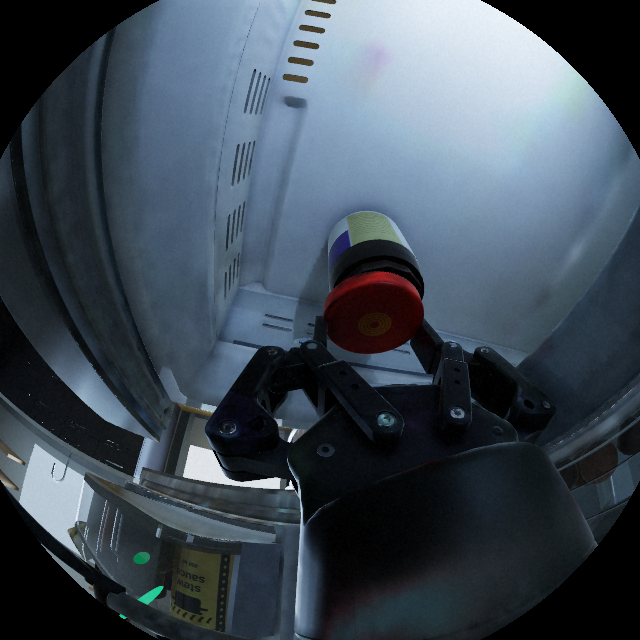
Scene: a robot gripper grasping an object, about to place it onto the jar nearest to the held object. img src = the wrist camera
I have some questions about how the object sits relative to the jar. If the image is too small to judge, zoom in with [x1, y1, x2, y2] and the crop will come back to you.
[260, 170, 450, 360]
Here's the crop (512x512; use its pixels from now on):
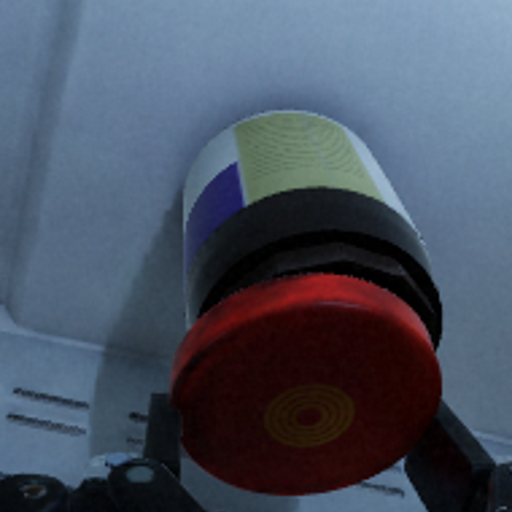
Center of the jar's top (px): [325, 361]
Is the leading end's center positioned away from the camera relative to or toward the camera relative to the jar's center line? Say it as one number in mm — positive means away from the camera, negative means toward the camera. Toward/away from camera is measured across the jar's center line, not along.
1.2
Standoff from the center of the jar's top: 4.5 mm
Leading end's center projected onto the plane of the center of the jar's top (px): [300, 370]
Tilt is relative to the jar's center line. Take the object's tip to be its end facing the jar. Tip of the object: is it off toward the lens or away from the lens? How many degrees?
Toward the lens, 2°
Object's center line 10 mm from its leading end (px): [308, 413]
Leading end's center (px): [303, 382]
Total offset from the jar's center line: 6.5 mm
